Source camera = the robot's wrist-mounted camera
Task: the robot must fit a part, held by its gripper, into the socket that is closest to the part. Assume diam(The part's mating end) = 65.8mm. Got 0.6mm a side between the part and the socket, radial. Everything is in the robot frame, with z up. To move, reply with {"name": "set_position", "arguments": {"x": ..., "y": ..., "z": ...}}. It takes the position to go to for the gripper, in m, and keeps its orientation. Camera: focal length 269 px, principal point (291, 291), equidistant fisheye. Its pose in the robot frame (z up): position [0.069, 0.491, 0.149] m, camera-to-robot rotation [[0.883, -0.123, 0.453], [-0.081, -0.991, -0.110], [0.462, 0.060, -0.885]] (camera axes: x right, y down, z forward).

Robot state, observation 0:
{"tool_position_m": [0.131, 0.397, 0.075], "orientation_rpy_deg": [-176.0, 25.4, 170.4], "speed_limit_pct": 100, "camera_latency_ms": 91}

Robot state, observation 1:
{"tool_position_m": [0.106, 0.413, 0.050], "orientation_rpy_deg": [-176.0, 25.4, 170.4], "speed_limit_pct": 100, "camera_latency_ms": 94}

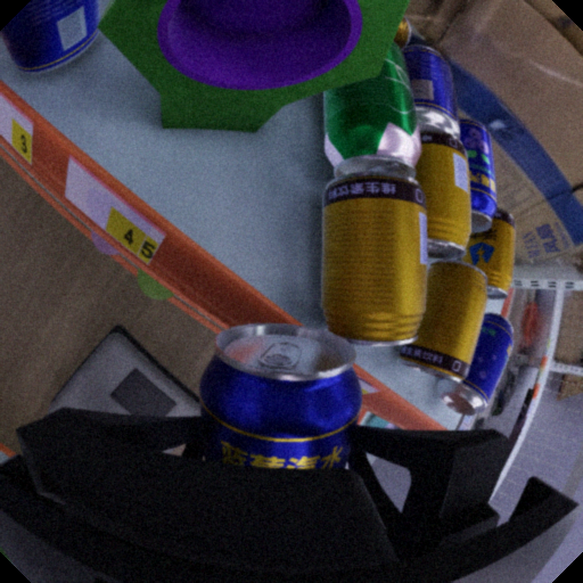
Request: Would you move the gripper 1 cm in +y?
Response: {"name": "set_position", "arguments": {"x": 0.106, "y": 0.423, "z": 0.050}}
